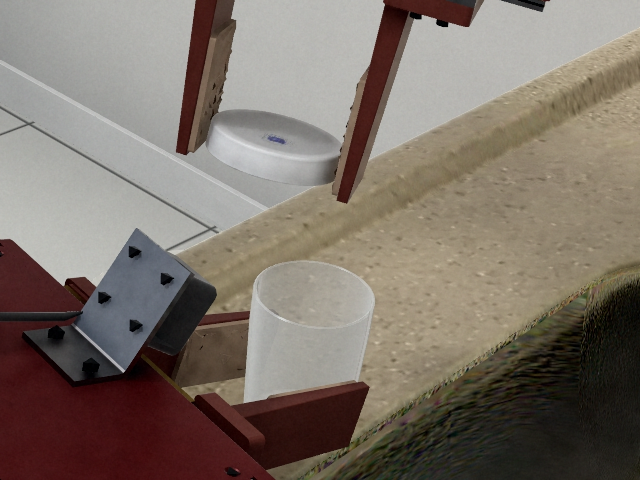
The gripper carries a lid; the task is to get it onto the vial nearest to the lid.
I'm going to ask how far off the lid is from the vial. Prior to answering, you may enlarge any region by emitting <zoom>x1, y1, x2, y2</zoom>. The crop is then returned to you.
<zoom>100, 90, 430, 420</zoom>
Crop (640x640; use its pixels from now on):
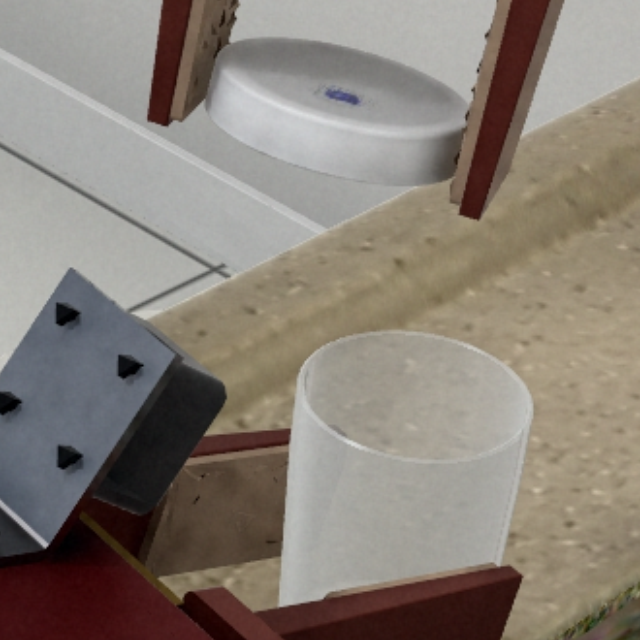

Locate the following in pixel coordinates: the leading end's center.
(334, 134)

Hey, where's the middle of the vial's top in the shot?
(416, 392)

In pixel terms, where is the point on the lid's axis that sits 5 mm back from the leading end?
(341, 106)

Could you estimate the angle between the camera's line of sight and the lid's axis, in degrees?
72

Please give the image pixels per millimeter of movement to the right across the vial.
6.0

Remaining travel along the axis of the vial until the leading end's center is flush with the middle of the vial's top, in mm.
37.7 mm

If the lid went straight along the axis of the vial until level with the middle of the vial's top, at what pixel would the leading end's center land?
(311, 326)

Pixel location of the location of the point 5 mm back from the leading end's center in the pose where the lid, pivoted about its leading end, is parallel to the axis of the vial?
(337, 107)

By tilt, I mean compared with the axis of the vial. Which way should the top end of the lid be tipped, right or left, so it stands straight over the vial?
It should be tipped left.

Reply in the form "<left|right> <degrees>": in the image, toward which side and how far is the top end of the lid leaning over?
right 7

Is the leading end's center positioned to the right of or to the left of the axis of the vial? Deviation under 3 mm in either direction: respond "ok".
Left

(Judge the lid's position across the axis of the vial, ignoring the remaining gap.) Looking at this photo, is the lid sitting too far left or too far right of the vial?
It's sitting too far left.

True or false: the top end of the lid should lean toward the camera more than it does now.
True

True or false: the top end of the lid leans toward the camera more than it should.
False

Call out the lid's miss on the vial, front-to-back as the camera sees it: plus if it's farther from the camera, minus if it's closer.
+15.9 mm

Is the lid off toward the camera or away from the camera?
away from the camera
